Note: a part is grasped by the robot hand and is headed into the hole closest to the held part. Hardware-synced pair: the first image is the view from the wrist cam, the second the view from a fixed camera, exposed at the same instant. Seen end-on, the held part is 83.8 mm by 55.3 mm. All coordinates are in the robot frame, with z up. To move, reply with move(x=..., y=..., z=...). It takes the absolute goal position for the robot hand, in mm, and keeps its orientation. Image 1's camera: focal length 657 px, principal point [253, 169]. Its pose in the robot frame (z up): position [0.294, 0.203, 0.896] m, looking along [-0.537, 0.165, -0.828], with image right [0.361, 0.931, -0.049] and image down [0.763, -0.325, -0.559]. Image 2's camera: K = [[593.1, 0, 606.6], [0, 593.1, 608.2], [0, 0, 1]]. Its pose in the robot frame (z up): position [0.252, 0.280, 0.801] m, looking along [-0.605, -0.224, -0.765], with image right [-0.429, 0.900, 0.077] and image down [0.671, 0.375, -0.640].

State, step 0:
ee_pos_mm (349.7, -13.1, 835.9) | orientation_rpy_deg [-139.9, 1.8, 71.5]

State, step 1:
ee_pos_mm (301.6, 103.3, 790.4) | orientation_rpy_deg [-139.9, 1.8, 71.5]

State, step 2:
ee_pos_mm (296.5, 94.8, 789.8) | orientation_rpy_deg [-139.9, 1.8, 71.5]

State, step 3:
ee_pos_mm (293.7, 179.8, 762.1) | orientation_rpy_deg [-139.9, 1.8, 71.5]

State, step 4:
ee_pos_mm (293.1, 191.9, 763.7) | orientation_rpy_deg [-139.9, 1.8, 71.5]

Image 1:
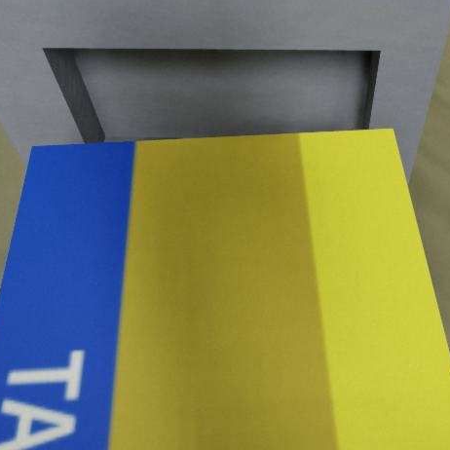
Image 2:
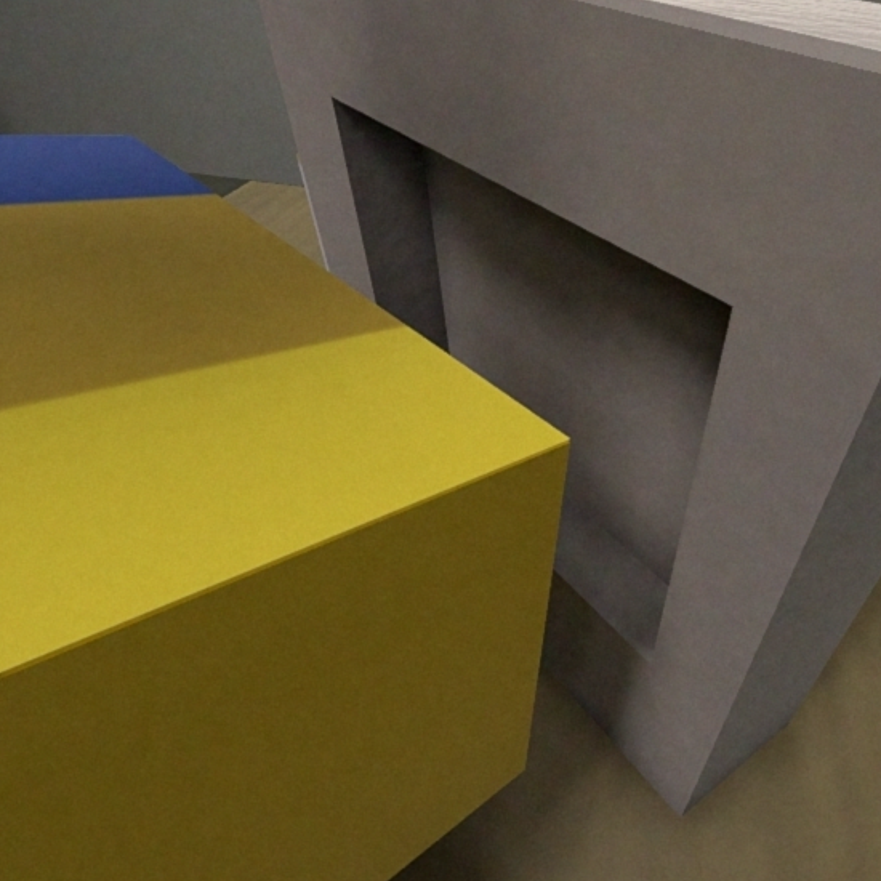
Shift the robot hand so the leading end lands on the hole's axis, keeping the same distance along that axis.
move(x=292.0, y=189.5, z=766.4)
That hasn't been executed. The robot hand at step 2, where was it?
(296.5, 94.8, 789.8)
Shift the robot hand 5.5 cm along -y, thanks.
move(x=293.1, y=136.9, z=763.7)
